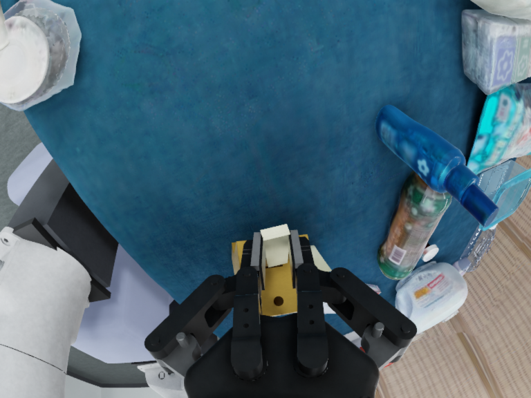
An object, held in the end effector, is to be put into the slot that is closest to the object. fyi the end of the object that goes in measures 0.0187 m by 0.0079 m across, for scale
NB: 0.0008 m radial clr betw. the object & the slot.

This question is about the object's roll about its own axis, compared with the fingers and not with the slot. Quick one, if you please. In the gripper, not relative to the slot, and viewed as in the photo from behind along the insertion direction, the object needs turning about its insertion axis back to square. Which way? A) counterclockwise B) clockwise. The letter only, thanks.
B
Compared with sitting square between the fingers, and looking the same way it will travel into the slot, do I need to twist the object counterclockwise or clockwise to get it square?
clockwise
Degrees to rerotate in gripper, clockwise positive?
+11°
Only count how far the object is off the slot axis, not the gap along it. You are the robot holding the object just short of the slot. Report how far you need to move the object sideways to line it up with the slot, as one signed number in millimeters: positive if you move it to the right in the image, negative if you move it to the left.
-4 mm
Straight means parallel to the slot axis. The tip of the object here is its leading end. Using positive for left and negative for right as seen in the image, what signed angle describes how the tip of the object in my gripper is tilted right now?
-13°
